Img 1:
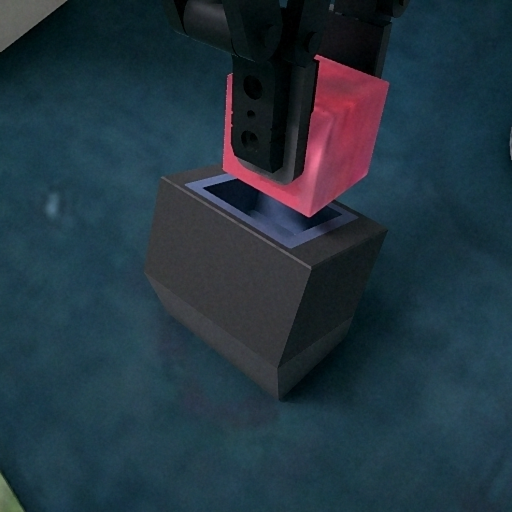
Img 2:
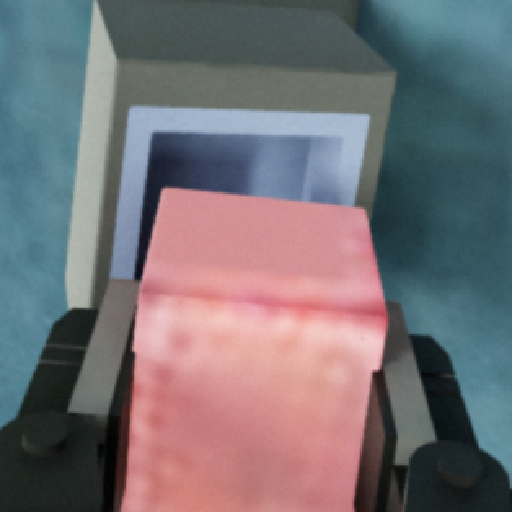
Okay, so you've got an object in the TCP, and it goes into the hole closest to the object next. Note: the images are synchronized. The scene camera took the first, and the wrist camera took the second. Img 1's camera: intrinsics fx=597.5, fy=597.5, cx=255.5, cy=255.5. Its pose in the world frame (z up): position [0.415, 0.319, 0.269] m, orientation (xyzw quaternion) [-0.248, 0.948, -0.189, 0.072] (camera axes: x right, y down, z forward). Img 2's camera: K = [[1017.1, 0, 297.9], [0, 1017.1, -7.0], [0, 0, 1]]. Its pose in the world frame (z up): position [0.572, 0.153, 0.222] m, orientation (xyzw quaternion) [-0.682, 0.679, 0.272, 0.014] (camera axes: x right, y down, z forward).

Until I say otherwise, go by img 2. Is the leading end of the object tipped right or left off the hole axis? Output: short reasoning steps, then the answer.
Leading end at [252, 292]
30 mm back along its center line: [249, 403]
If it were straight, that would be at [300, 404]
The difference has a component of 46.4 px left
At about 7.02 px/mm, that's 46.4 / 7.02 = 6.6 mm
Its tail end leans asin(6.6 / 30) = 13° that way, so its leading end points right
So: Right
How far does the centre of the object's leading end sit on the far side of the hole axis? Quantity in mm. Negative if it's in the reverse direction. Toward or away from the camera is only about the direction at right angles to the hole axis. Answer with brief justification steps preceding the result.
Img 2: leading end at [252, 292], hole at [236, 229]
Img 1: leading end at [295, 172], hole at [274, 201]
Let g be the gap along the axis, d the offset away from img 2's camera, and s the offset to the right in img 2
s ≈ -2.1 mm
In img 2 it looks 10.8 mm out along the axis: 0.53 g + 0.85 d + 0.01 s = 10.8
In img 1 it looks 11.4 mm out along the axis: 0.91 g - 0.01 d + 0.41 s = 11.4
Solving: g = 13.5 mm, d = 4.3 mm
So: 4.3
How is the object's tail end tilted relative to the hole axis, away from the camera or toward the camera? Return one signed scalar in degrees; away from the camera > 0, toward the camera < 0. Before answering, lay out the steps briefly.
Leading end at [252, 292]
30 mm back along its center line: [249, 403]
If it were straight, that would be at [300, 404]
The difference has a component of 20.0 px toward the camera
At about 5.54 px/mm, that's 20.0 / 5.54 = 3.6 mm
Its tail end leans asin(3.6 / 30) = 7° that way, so its leading end points away from the camera
So: -7
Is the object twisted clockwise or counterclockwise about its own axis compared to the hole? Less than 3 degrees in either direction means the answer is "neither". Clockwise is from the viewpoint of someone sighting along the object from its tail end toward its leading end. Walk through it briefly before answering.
Across its leading end, its midline runs from [152, 282] to [350, 302]
Matched to the hole, that would run from [152, 280] to [350, 303]
So it's rolled about 1° counterclockwise
So: neither
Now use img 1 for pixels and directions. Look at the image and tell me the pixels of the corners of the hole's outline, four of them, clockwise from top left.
[201, 187], [263, 171], [343, 214], [286, 238]
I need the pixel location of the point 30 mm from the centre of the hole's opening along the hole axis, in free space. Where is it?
[297, 120]
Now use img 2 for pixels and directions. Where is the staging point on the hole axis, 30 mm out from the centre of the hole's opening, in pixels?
[279, 322]
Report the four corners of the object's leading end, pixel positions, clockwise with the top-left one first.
[162, 185], [366, 207], [336, 392], [142, 374]
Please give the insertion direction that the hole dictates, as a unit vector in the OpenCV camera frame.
[-0.28, -0.27, 0.92]
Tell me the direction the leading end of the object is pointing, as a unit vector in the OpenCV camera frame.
[-0.03, -0.25, 0.97]
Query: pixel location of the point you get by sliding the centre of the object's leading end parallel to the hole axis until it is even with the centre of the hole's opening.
[235, 252]
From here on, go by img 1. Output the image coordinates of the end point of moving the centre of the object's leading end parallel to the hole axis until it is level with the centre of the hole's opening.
[285, 207]
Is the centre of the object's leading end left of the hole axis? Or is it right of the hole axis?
Right
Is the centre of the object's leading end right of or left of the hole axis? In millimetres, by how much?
Right, 4.4 mm
